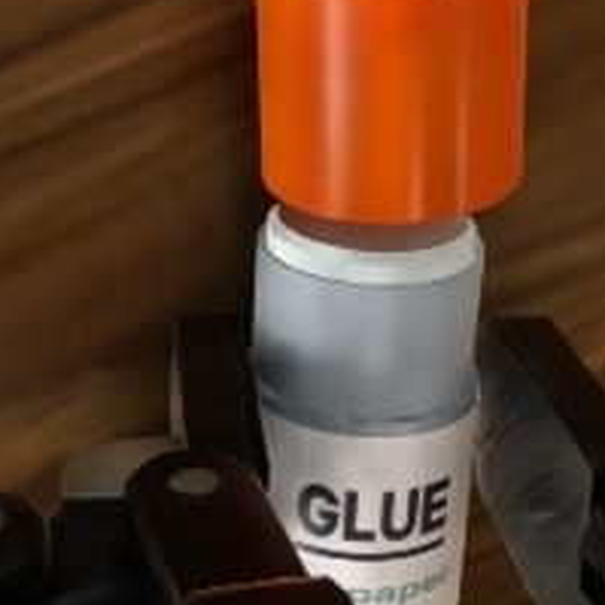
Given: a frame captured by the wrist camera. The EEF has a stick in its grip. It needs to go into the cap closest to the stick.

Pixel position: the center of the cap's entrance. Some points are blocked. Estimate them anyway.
(391, 172)
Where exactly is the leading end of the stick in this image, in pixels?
(372, 213)
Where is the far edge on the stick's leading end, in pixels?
(372, 177)
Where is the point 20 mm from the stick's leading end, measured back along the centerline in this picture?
(360, 378)
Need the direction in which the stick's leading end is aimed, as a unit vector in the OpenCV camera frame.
[0.02, -0.93, -0.38]
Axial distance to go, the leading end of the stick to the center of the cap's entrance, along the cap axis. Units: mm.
5 mm
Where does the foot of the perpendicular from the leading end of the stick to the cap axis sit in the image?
(391, 211)
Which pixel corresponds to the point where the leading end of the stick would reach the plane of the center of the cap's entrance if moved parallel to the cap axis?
(371, 174)
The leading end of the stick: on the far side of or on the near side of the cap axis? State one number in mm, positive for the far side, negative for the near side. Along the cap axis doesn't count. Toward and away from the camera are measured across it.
0
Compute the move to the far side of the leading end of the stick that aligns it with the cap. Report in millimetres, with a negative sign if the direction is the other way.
0
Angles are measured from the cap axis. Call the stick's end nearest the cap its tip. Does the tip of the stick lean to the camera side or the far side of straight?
It leans to the far side, by 2°.
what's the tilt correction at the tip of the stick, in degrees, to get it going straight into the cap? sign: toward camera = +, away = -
+2°
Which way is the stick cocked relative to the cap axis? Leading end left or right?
Right
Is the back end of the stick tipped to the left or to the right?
left
